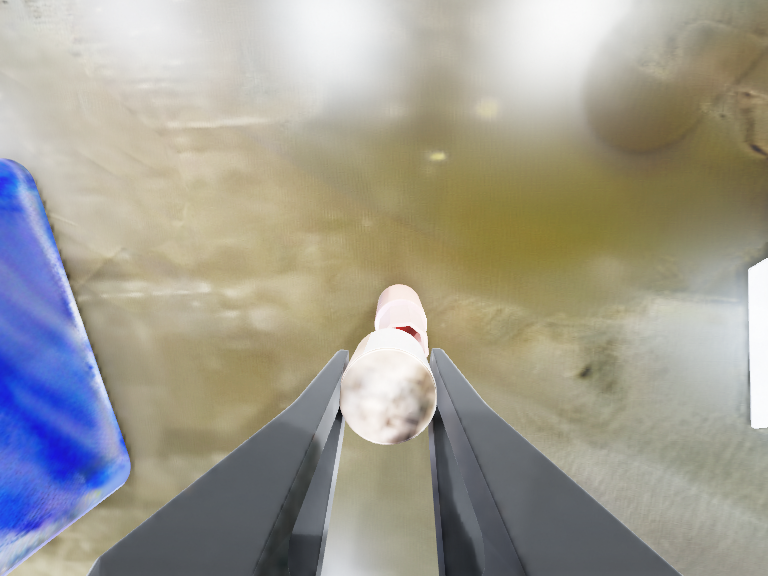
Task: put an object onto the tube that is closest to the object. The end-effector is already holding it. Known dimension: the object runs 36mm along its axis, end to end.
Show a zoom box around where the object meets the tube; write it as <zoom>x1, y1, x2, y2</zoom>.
<zoom>300, 280, 480, 460</zoom>
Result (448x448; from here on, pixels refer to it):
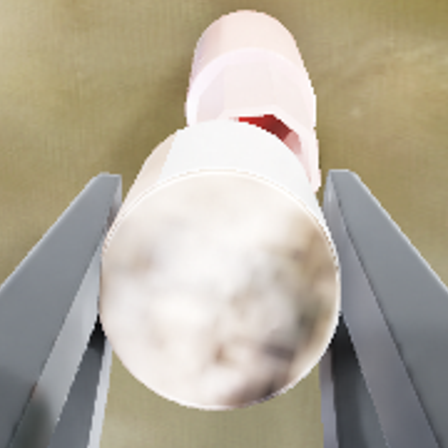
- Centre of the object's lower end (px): [222, 209]
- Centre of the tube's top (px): [256, 166]
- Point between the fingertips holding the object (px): [221, 210]
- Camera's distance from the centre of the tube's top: 14.5 cm
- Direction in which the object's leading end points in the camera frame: [0.03, -0.03, 1.00]
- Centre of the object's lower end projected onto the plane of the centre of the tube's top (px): [222, 179]
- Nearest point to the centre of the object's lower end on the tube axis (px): [259, 195]
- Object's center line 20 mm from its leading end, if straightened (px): [222, 270]
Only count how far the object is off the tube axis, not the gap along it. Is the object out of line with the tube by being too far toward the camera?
No
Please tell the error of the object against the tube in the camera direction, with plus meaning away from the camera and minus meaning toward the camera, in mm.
+1.9 mm
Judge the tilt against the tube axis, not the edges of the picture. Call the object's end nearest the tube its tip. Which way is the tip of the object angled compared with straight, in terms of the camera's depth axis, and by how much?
Away from the camera, 8°
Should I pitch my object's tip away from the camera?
No.
